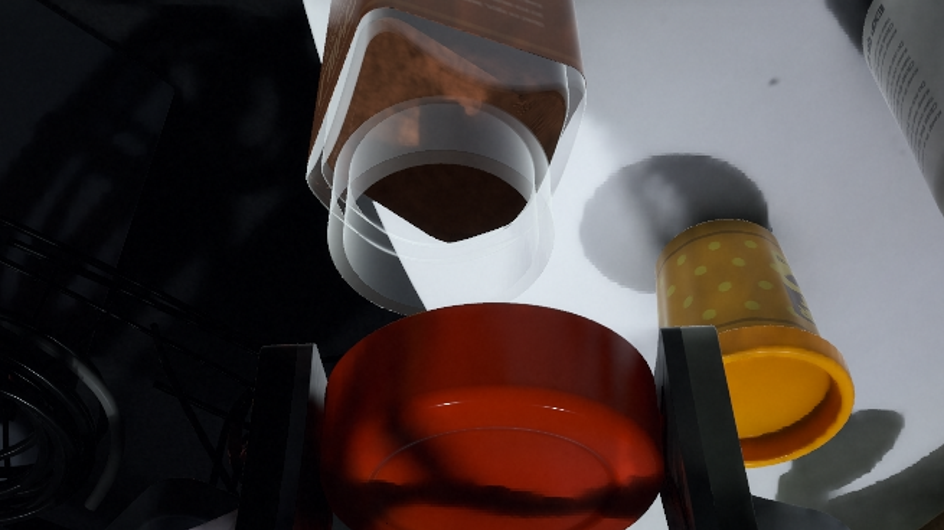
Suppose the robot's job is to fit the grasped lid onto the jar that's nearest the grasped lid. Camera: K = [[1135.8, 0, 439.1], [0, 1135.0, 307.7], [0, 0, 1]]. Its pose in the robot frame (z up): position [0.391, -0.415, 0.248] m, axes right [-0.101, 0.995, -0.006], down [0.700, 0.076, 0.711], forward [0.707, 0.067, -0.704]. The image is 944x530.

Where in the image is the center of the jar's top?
[441, 241]
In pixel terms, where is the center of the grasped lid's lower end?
[489, 403]
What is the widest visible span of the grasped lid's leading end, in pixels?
331
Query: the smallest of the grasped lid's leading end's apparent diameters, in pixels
183
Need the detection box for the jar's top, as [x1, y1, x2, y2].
[327, 151, 554, 320]
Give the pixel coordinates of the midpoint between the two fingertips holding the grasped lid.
[487, 362]
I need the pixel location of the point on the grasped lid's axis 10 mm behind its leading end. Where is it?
[491, 467]
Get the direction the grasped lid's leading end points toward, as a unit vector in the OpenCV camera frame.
[0.00, -0.79, 0.62]
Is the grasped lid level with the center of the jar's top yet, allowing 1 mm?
no
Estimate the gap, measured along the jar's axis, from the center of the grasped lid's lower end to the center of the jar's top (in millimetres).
43
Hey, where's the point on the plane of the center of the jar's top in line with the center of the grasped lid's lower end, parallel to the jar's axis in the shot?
[482, 196]
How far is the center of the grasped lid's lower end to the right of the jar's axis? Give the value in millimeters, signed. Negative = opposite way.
7
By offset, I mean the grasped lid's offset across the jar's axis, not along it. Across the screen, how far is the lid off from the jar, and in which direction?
7 mm to the right
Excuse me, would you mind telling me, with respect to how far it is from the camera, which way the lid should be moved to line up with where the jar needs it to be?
Farther from the camera
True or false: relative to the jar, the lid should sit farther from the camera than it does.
True
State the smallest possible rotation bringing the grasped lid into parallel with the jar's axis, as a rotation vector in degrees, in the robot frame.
[1, -6, 0]
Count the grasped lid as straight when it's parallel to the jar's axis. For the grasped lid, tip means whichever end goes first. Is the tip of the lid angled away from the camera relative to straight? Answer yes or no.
no
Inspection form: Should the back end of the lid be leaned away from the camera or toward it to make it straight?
The back end should be leaned 6° toward the camera.
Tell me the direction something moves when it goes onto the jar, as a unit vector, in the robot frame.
[0.00, 0.00, -1.00]
